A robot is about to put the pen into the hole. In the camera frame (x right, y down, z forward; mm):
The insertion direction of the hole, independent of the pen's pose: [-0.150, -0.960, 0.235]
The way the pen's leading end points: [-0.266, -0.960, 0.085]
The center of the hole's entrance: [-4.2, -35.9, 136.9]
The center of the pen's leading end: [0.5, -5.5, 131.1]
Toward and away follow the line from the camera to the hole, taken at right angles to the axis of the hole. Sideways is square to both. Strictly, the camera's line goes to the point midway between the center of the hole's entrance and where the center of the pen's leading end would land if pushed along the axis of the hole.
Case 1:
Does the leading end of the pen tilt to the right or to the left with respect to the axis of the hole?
left

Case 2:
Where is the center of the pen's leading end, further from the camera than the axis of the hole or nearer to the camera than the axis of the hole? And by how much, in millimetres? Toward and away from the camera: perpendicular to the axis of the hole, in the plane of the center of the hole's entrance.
further, 1.6 mm

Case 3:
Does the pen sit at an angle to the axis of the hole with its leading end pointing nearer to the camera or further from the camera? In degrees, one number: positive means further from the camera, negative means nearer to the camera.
-9
